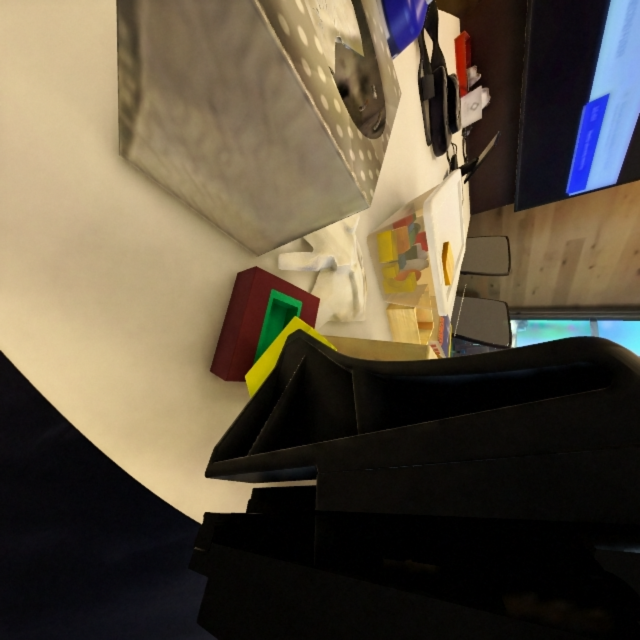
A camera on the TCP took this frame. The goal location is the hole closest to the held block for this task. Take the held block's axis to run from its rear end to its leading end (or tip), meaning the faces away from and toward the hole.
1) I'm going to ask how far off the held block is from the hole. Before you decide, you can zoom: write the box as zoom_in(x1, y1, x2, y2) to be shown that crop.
zoom_in(160, 250, 350, 440)
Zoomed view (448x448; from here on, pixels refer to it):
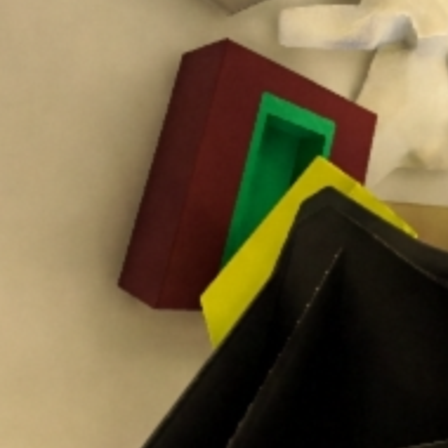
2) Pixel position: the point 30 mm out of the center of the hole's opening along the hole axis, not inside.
(331, 202)
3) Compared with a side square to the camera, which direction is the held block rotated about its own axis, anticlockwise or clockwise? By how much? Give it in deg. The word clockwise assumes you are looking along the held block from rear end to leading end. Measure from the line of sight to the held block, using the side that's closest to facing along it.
16.7° anticlockwise
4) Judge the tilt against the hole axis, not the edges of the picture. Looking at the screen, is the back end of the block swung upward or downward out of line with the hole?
downward
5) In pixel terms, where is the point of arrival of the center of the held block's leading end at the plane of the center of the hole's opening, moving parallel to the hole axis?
(252, 236)
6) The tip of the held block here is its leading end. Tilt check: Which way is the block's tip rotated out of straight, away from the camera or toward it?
The tip is rotated 13.1° away from the camera.
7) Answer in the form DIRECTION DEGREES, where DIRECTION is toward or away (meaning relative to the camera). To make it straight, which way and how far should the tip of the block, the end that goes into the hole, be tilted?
toward 13.1
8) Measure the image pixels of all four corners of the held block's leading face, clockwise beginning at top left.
(317, 153), (373, 201), (268, 331), (198, 297)
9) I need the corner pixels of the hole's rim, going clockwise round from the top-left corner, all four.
(267, 112), (326, 136), (296, 275), (229, 269)
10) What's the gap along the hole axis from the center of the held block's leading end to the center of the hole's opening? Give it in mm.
25.0 mm
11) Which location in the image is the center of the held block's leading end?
(292, 245)
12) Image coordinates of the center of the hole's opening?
(282, 196)
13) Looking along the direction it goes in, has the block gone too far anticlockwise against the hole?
No
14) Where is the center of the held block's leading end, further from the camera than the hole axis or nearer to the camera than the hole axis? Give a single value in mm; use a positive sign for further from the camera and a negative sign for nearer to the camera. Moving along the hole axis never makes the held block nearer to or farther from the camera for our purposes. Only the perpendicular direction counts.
-9.7
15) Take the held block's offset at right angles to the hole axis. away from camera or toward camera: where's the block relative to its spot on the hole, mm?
toward camera, 9.7 mm
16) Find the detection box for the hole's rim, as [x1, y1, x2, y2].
[229, 112, 326, 275]
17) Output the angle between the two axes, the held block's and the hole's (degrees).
22.6
